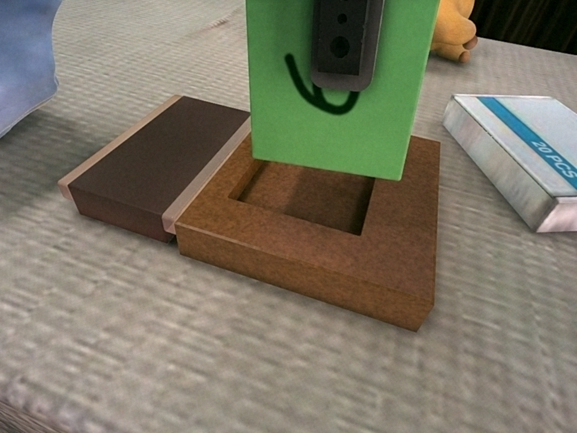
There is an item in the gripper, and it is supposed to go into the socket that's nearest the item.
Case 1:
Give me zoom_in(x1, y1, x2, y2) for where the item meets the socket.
zoom_in(210, 40, 510, 340)
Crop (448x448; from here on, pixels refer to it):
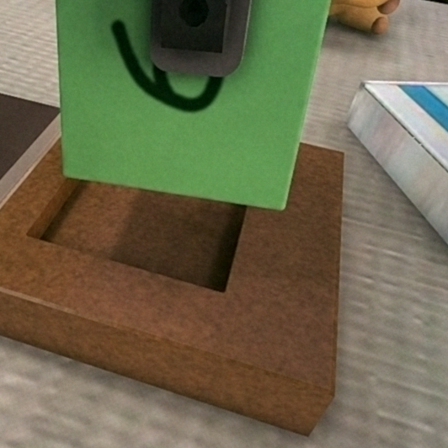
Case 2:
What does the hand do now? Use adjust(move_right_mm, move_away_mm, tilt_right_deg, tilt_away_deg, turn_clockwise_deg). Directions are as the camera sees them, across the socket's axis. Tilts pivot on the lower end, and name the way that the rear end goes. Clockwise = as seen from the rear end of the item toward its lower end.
adjust(-10.4, 2.1, 5, -8, 0)
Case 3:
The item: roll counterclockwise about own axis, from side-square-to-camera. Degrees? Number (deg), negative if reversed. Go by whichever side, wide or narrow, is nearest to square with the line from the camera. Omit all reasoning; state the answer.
-9
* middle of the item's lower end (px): [189, 151]
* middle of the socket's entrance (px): [150, 204]
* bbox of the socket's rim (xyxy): [25, 138, 255, 293]
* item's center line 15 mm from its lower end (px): [194, 107]
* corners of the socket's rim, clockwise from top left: [95, 138], [255, 178], [225, 293], [25, 235]
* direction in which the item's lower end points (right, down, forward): [-0.02, 0.82, 0.57]
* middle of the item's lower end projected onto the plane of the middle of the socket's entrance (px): [177, 212]
